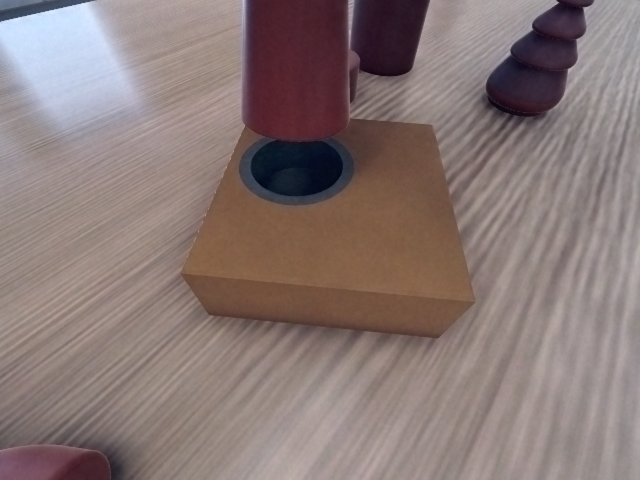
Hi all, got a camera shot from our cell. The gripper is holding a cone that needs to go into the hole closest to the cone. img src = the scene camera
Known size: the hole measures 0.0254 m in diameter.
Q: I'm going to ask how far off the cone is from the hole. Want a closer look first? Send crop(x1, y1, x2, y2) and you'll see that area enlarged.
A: crop(120, 0, 430, 310)
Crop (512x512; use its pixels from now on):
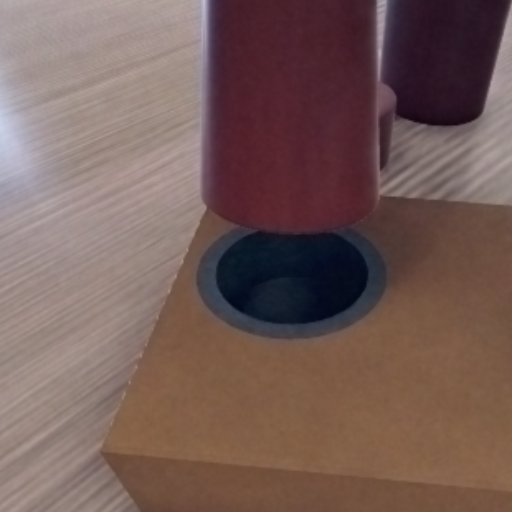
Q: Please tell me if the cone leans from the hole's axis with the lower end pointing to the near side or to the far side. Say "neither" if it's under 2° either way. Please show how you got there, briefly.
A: If it were straight, the cone would be seen about 59° from end-on
It's seen about 67° from end-on
Its rear end leans 67 - 59 = 8° to the far side, so its lower end points to the near side
Final answer: Near side
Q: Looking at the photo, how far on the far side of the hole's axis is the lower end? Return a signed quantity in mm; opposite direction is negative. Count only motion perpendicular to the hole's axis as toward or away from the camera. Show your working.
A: Lower end at (290, 192), hole at (292, 270)
Gap along the axis ≈ 16.2 mm
Pushed straight in, it lands at (294, 285)
Its miss has a component of 14.9 px to the near side
Scale that way ≈ 3.95 px/mm
Offset = 14.9 / 3.95 = 3.8 mm
Final answer: -3.8
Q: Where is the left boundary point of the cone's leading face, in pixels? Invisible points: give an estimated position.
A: (200, 190)
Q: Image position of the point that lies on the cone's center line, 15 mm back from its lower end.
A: (290, 63)
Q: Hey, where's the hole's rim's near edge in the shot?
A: (294, 324)
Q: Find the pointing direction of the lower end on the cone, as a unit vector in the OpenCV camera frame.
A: [-0.06, 0.70, 0.71]
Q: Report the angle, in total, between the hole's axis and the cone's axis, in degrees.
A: 8°
